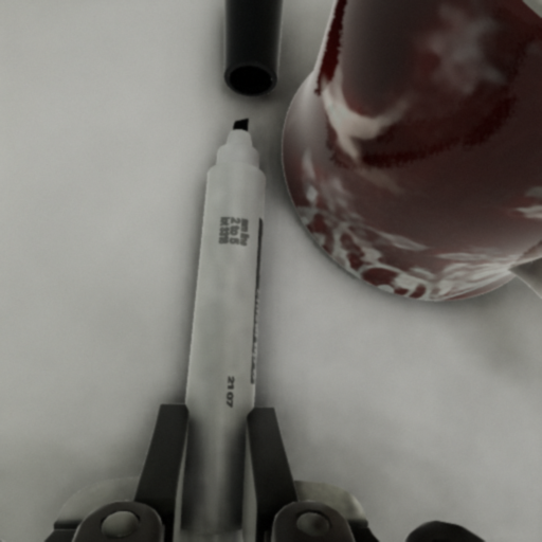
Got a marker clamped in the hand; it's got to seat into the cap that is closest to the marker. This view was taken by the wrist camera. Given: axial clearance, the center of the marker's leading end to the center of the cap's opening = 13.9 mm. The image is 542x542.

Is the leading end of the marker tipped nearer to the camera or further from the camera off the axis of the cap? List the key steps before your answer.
Leading end at (242, 119)
50 mm back along its center line: (231, 278)
If it were straight, that would be at (233, 281)
The difference has a component of 2.4 px nearer to the camera
At about 0.83 px/mm, that's 2.4 / 0.83 = 2.9 mm
Its back end leans asin(2.9 / 50) = 3° that way, so its leading end points further from the camera
Answer: further

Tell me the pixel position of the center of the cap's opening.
(250, 80)

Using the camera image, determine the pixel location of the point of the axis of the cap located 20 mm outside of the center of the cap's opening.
(247, 138)

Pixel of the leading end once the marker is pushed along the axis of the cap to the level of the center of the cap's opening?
(245, 80)

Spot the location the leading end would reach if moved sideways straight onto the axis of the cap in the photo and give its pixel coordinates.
(248, 119)
